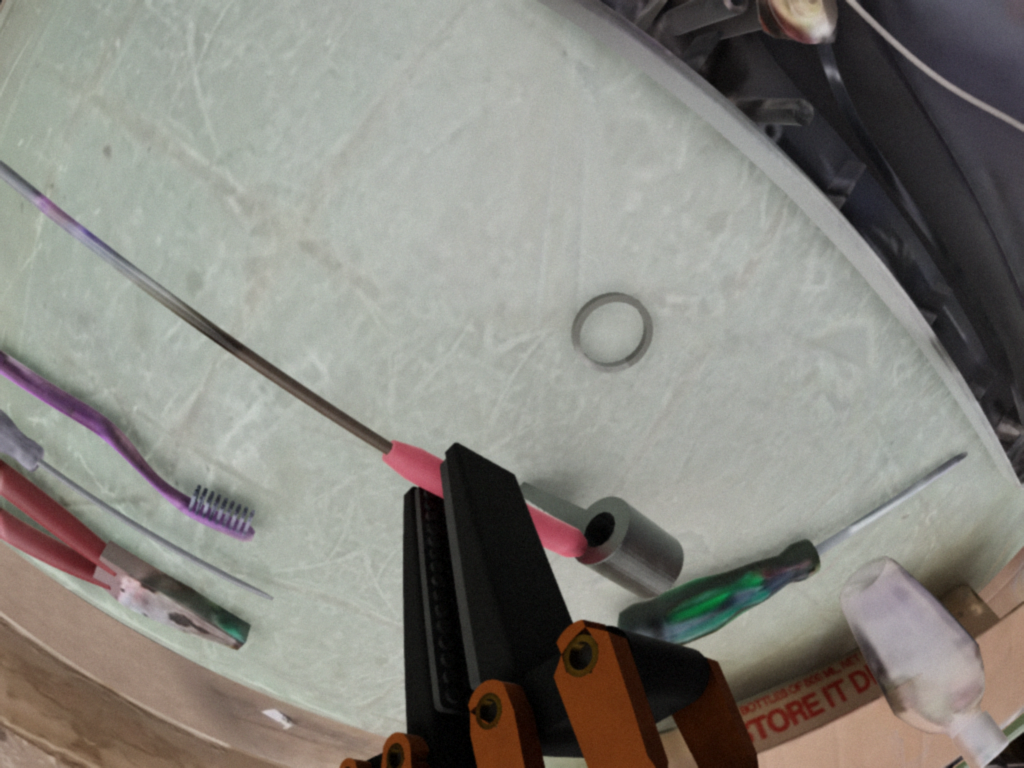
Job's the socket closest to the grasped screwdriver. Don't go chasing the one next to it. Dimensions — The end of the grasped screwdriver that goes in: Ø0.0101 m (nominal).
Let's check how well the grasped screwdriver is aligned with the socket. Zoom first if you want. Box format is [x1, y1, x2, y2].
[530, 480, 650, 600]
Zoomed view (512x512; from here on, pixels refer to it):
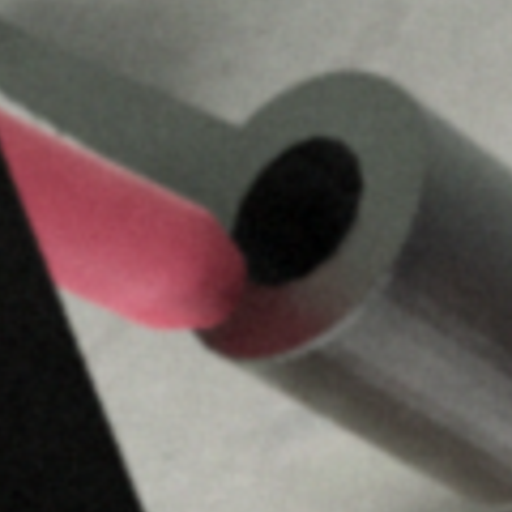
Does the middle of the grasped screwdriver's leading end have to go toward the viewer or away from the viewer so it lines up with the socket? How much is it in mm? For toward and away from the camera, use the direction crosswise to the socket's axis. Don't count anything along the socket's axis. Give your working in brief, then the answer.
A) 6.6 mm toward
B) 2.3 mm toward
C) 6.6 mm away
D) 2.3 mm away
Leading end at [210, 285], socket at [295, 211]
Gap along the axis ≈ 1.0 mm
Pushed straight in, it lands at [219, 290]
Its miss has a component of 19.7 px away from the viewer
Scale that way ≈ 8.44 px/mm
Offset = 19.7 / 8.44 = 2.3 mm
Answer: B
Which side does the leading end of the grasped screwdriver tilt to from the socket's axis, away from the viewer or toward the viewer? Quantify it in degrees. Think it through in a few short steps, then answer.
If it were straight, the grasped screwdriver would be seen about 50° from end-on
It's seen about 46° from end-on
Its tail end leans 50 - 46 = 4° toward the viewer, so its leading end points away from the viewer
Answer: Away, 4°
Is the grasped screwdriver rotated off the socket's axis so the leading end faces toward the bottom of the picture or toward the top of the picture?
Up
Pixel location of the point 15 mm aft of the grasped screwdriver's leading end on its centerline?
[77, 218]
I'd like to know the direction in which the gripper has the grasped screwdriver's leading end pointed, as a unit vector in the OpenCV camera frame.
[0.71, 0.51, 0.48]
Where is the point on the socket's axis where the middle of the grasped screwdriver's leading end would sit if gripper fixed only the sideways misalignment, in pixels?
[287, 205]
